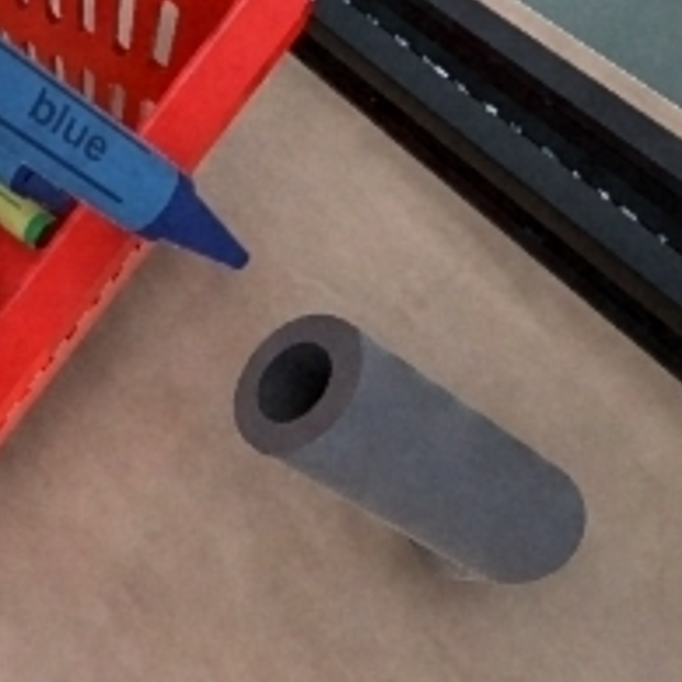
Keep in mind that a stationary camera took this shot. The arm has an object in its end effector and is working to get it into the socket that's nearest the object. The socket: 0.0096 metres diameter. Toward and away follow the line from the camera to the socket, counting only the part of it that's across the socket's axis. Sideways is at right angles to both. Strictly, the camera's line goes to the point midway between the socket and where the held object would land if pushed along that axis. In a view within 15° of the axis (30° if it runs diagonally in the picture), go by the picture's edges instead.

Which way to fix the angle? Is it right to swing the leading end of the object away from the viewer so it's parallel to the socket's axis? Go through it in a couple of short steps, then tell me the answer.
If it were straight, the object would be seen about 57° from end-on
It's seen about 54° from end-on
Its rear end leans 57 - 54 = 3° toward the viewer, so its leading end points away from the viewer
=> no
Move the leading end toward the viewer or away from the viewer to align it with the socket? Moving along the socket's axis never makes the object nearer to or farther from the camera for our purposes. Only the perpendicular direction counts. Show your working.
Leading end at (244, 262), socket at (292, 381)
Gap along the axis ≈ 10.1 mm
Pushed straight in, it lands at (308, 306)
Its miss has a component of 33.6 px away from the viewer
Scale that way ≈ 6.22 px/mm
Offset = 33.6 / 6.22 = 5.4 mm
=> toward
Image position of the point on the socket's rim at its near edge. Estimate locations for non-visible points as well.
(319, 401)
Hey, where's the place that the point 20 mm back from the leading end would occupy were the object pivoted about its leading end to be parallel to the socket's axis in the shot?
(98, 162)
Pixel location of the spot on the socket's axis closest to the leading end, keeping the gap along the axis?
(224, 339)
